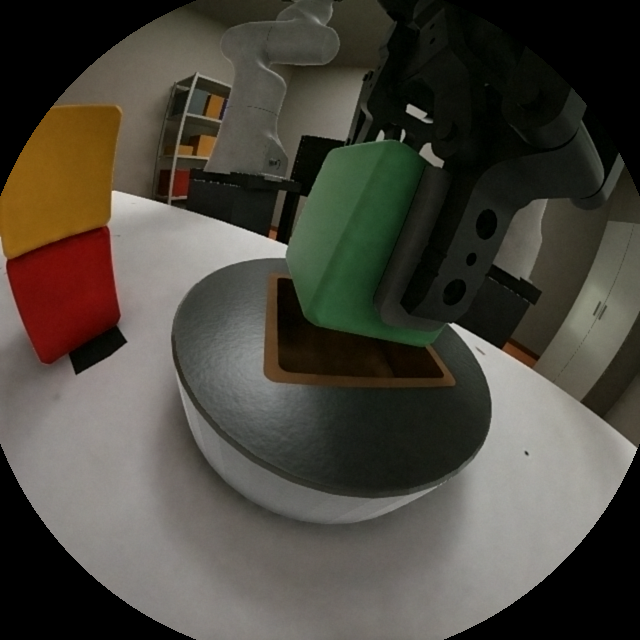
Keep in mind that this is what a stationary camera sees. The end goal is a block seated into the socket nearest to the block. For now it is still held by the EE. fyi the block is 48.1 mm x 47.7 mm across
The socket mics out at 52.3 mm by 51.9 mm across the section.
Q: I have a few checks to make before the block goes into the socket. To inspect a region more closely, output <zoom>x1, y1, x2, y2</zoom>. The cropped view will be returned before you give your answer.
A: <zoom>160, 50, 520, 410</zoom>
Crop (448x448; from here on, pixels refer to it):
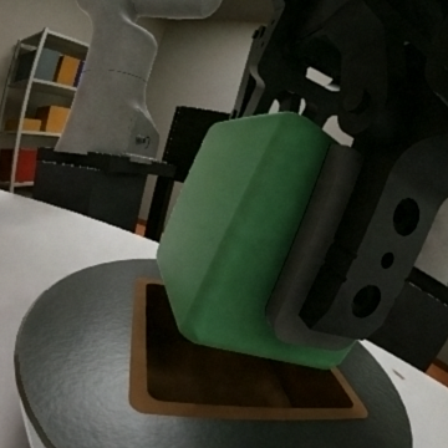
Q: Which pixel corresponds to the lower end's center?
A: (238, 310)
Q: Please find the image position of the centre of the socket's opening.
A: (240, 337)
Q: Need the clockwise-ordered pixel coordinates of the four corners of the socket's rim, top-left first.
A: (145, 282), (284, 307), (356, 408), (147, 400)
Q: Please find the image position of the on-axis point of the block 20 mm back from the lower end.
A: (270, 250)
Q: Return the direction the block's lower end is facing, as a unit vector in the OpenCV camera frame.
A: [-0.40, 0.79, 0.47]
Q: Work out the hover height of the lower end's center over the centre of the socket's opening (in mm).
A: 4
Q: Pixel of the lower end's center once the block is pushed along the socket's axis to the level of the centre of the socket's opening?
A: (234, 321)
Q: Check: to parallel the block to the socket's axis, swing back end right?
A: No
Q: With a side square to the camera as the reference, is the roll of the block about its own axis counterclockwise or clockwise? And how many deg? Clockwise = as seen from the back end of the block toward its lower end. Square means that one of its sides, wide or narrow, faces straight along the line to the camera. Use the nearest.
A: 33.3° counterclockwise
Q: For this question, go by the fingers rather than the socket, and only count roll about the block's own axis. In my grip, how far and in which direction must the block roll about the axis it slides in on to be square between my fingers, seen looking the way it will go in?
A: 5.7° clockwise
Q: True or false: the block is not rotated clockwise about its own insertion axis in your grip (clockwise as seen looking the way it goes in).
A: True
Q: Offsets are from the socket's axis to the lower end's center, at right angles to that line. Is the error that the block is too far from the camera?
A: Yes
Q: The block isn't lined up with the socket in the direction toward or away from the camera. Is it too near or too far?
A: Too far
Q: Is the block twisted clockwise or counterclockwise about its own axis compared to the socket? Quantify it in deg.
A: 5.3° counterclockwise
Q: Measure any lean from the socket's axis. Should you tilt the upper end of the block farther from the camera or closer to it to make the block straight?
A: closer
